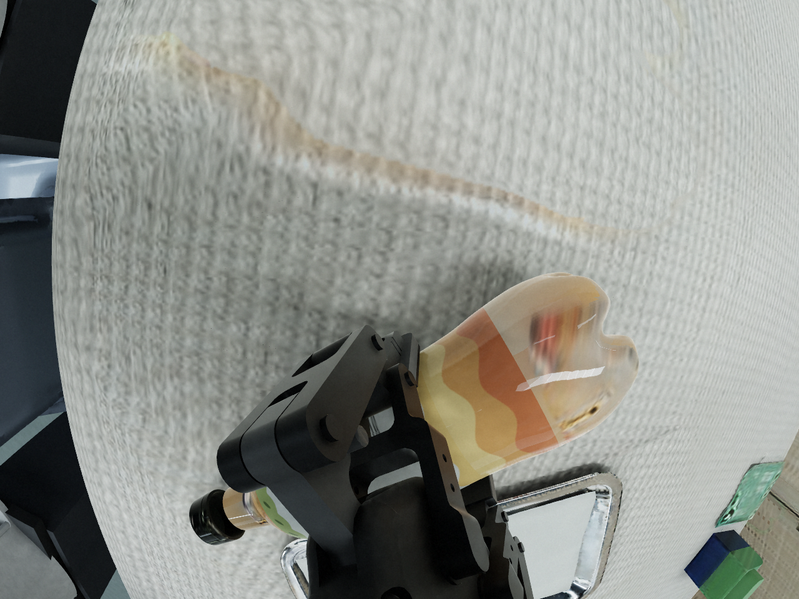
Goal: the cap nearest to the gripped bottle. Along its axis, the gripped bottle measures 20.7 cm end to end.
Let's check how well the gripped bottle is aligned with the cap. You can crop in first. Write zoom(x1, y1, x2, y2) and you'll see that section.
zoom(190, 460, 300, 570)
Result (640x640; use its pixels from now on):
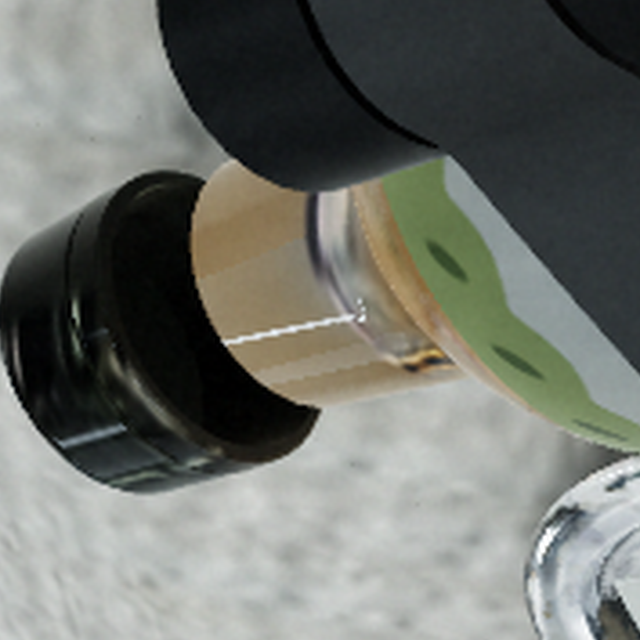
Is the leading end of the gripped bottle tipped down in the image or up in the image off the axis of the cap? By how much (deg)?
Up, 2 deg
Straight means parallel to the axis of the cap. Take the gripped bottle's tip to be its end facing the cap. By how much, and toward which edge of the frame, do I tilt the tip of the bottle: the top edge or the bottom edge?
2° toward the bottom edge
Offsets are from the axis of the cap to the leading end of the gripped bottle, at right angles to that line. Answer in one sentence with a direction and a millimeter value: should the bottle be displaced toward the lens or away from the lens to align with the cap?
It should be displaced 2 mm away from the lens.
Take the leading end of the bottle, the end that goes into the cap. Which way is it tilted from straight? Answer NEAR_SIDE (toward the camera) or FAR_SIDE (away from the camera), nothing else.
FAR_SIDE
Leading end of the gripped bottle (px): [293, 279]
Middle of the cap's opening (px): [217, 313]
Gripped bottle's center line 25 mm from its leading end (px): [475, 210]
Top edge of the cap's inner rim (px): [153, 184]
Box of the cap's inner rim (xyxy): [111, 183, 318, 446]
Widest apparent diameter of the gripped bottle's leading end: 271 px
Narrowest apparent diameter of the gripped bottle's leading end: 179 px
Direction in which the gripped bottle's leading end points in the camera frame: [-0.85, 0.51, 0.15]
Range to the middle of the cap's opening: 24.0 cm
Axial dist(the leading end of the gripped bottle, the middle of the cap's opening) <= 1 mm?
No
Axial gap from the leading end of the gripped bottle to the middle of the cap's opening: 13 mm
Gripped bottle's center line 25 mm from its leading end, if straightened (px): [484, 193]
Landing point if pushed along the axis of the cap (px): [206, 317]
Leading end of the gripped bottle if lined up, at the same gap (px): [305, 275]
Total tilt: 6 deg
